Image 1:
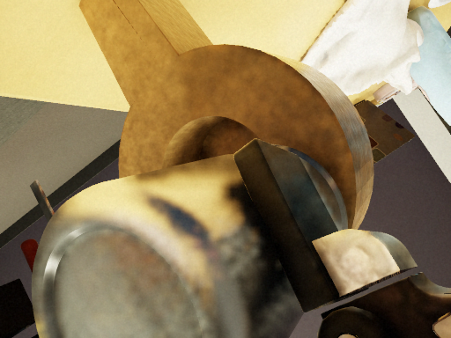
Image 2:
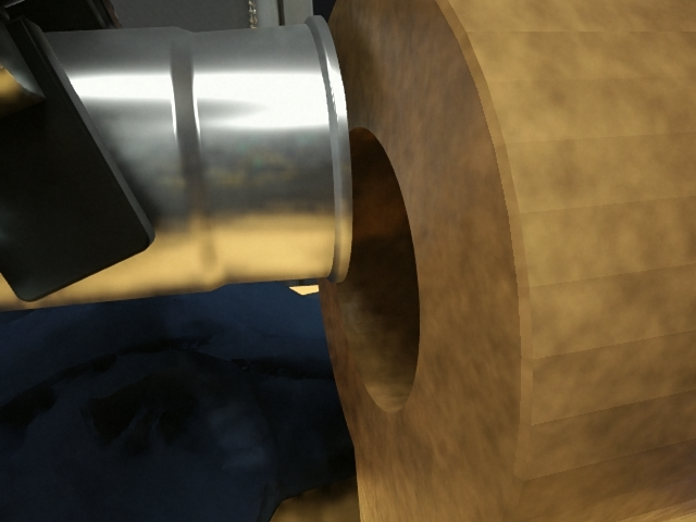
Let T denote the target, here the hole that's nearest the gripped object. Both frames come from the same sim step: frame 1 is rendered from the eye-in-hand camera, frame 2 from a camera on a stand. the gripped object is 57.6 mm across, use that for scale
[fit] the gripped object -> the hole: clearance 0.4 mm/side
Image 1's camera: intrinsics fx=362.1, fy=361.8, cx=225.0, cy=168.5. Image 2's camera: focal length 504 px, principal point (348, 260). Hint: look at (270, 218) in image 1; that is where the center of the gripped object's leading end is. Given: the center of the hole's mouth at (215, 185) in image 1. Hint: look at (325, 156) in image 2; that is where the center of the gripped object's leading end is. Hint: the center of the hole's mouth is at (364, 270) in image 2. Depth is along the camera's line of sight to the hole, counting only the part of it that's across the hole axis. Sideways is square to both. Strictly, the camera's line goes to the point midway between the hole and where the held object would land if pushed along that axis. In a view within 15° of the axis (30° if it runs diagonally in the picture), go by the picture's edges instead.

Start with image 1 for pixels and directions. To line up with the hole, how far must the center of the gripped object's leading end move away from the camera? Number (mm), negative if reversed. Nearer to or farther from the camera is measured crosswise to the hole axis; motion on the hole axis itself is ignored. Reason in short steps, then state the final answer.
Image 1: leading end at (270, 218), hole at (215, 185)
Image 2: leading end at (325, 156), hole at (364, 270)
Let g be the gap along the axis, d the offset away from image 1's camera, and s the offset downward in image 1
s ≈ 22.2 mm
In image 1 it looks -15.0 mm out along the axis: 0.56 g + 0.82 d - 0.11 s = -15.0
In image 2 it looks 5.7 mm out along the axis: 0.96 g - 0.26 d - 0.09 s = 5.7
Solving: g = 3.3 mm, d = -17.5 mm
=> 17.5
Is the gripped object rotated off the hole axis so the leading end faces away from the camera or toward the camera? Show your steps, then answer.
Leading end at (270, 218)
50 mm back along its center line: (204, 263)
If it were straight, that would be at (197, 271)
The difference has a component of 10.1 px toward the camera
At about 2.86 px/mm, that's 10.1 / 2.86 = 3.5 mm
Its tail end leans asin(3.5 / 50) = 4° that way, so its leading end points away from the camera
=> away
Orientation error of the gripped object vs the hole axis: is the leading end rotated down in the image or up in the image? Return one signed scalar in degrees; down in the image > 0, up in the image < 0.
1
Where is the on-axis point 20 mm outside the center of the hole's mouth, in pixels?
(187, 195)
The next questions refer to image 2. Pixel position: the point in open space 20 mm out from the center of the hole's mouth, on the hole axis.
(269, 281)
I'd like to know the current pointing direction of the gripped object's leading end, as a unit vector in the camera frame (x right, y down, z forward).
[0.98, -0.11, 0.17]
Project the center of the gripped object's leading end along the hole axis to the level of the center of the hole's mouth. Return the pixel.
(339, 155)
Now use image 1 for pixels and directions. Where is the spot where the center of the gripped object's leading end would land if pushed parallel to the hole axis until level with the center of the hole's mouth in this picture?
(273, 216)
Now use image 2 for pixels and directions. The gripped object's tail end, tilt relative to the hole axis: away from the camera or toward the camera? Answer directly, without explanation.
away
